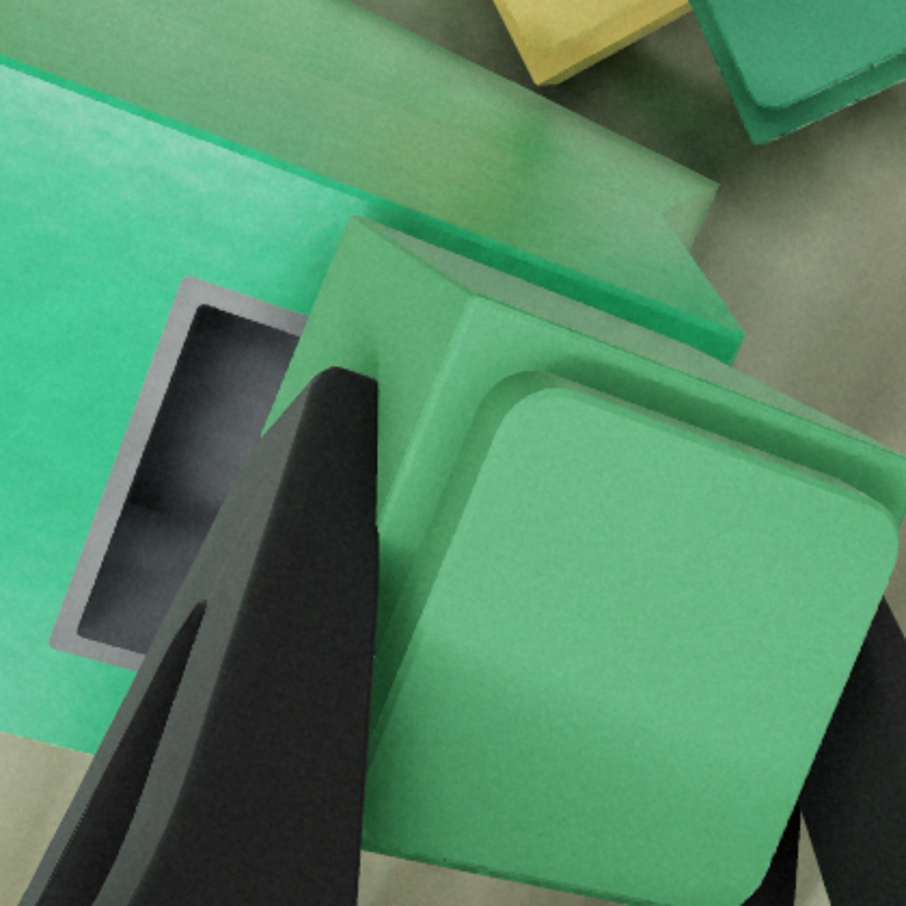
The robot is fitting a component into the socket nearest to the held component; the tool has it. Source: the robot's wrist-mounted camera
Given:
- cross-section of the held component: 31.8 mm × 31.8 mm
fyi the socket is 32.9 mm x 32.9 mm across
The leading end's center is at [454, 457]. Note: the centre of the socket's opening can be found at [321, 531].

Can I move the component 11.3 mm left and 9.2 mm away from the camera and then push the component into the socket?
No. Swing the component's rear end 11° left and 9° away from the camera, pivoting on its leading end. Roll it 2° counterclockwise, as seen from its rear end. Then make that move, and guide it straight in.
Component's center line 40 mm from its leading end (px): [623, 647]
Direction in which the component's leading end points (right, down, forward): [-0.35, -0.17, 0.92]
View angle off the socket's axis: 28°
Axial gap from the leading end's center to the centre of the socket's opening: 5.0 mm
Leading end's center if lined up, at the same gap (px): [318, 559]
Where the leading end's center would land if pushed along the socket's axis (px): [452, 432]
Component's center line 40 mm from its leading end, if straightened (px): [487, 753]
